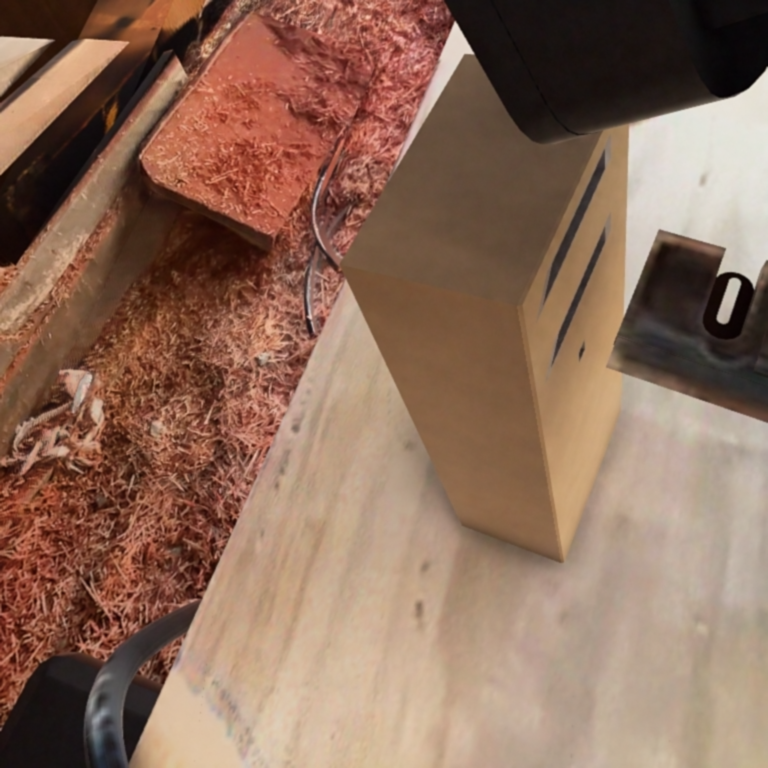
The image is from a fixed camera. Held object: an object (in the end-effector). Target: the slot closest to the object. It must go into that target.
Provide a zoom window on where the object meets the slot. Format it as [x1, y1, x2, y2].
[428, 130, 768, 470]
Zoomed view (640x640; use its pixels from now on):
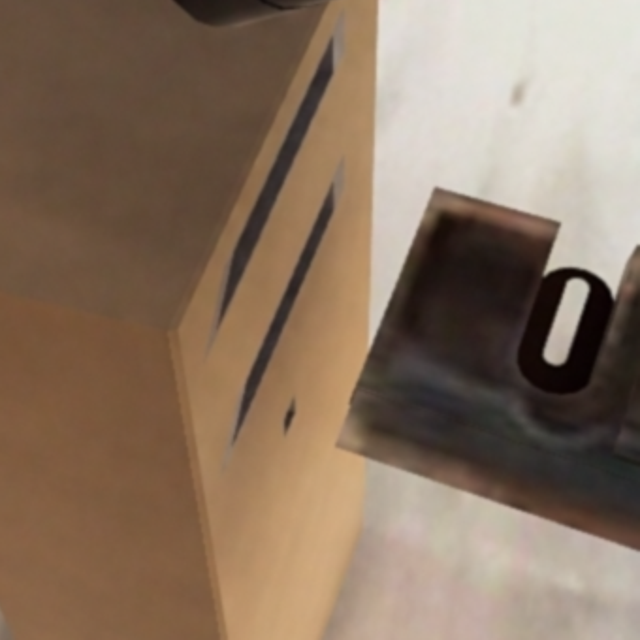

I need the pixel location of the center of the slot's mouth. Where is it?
(283, 310)

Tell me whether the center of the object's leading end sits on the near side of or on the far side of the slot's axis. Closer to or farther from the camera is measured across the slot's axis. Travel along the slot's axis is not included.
near side

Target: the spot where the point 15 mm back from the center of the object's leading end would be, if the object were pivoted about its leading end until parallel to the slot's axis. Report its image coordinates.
(573, 351)

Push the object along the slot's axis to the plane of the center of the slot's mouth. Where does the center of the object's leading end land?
(282, 290)

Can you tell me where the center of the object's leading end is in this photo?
(384, 311)

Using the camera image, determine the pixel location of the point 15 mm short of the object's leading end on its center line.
(566, 369)

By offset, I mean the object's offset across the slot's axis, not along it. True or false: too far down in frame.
False

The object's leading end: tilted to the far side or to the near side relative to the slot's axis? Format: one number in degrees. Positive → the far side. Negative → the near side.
-8

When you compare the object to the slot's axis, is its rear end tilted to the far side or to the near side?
far side

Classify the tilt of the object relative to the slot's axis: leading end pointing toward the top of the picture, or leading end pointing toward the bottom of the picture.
up

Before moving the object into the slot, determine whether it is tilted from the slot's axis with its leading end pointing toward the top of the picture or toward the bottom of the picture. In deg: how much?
6° up

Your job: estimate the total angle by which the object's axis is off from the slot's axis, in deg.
10
